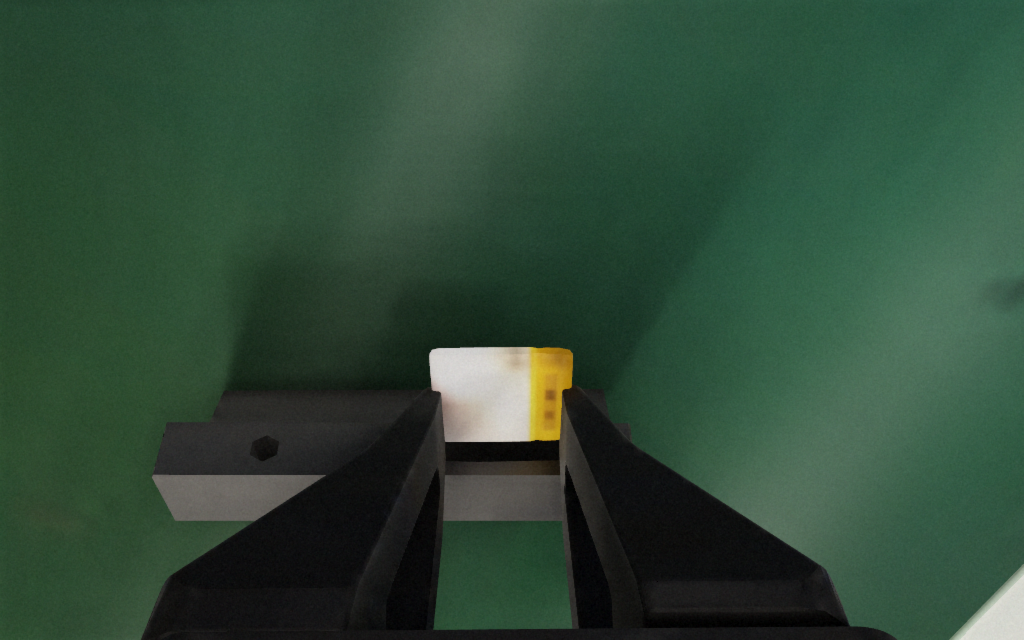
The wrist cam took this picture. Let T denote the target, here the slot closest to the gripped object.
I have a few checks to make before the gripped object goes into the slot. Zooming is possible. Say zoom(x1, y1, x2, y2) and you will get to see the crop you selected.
zoom(400, 240, 670, 510)
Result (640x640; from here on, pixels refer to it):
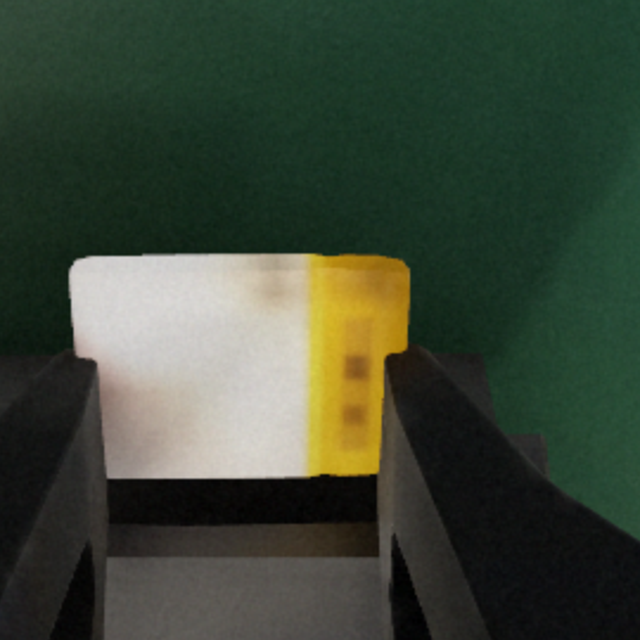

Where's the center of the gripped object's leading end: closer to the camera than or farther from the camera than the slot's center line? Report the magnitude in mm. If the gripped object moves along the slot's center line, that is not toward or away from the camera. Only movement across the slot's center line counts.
0.3 mm farther

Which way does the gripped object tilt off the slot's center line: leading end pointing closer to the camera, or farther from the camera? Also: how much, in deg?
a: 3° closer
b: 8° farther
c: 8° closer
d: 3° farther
c

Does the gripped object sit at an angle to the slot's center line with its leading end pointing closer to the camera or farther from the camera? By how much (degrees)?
8° closer

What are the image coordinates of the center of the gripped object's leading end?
(243, 470)

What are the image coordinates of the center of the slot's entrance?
(236, 494)

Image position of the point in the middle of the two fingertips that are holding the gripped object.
(242, 414)

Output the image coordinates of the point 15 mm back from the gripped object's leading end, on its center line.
(240, 332)

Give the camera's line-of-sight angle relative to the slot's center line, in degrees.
32

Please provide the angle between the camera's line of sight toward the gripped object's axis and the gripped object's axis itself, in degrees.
41

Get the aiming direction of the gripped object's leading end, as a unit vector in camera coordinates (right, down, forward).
[0.01, 0.75, 0.67]

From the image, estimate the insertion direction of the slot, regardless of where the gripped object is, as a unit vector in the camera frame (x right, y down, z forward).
[-0.02, 0.64, 0.76]

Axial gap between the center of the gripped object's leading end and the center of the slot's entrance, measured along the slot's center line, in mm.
3.0 mm

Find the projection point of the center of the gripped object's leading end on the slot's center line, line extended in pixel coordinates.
(237, 473)

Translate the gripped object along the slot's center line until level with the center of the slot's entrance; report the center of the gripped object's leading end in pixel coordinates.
(242, 491)

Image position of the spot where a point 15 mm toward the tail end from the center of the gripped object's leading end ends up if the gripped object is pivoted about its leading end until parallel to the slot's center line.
(245, 355)

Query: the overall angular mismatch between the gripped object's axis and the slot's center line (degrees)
8
